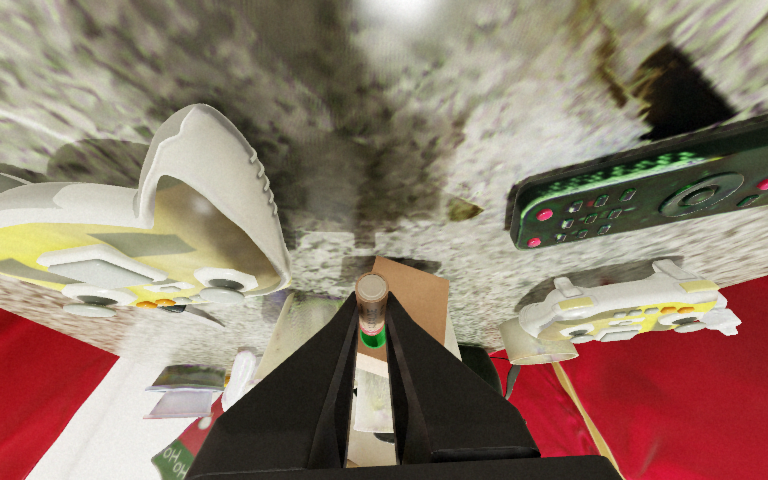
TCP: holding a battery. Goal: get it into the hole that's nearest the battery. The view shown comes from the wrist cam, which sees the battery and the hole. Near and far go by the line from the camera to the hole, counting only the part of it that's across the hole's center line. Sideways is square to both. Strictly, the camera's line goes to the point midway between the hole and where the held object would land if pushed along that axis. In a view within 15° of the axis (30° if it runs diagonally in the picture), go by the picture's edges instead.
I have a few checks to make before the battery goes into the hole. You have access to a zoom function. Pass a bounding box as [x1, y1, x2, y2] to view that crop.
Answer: [320, 260, 420, 360]
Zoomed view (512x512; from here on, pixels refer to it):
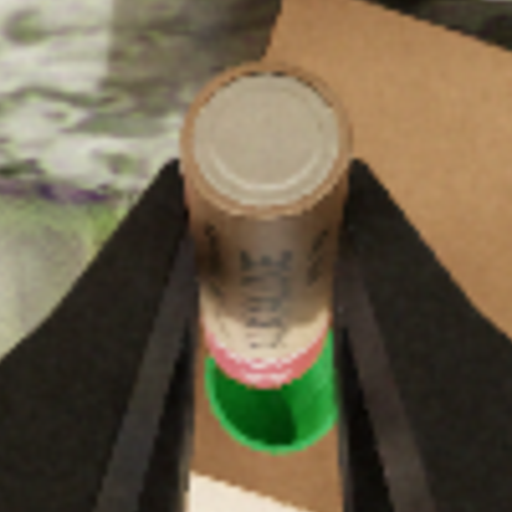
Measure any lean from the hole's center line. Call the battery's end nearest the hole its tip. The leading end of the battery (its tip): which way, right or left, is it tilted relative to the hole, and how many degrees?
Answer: Right, 8.2°
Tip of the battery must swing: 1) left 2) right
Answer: 1
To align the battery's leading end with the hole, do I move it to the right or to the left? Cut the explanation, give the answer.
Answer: Right
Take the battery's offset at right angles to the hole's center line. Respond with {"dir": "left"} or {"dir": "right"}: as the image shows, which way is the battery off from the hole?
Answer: {"dir": "left"}
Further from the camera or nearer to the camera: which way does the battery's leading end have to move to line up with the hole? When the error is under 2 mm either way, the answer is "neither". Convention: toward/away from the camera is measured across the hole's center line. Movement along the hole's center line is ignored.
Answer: neither
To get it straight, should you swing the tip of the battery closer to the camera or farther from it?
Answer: closer
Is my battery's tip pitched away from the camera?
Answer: Yes.
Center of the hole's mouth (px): [276, 375]
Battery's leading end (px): [266, 327]
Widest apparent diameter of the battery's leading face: 124 px
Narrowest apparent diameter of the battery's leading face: 119 px
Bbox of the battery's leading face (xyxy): [205, 267, 326, 390]
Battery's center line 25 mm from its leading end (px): [266, 248]
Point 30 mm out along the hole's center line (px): [328, 294]
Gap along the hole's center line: 10 mm
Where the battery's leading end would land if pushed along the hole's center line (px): [252, 353]
